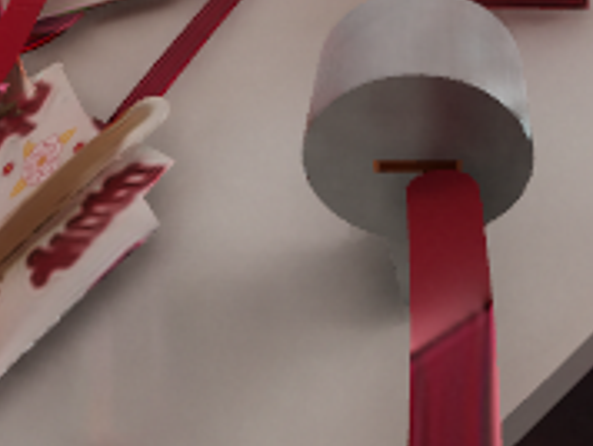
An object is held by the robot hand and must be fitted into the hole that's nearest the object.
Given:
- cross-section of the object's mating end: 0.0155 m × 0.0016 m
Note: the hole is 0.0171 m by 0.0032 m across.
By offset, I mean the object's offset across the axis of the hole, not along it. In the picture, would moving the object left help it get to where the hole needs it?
Yes
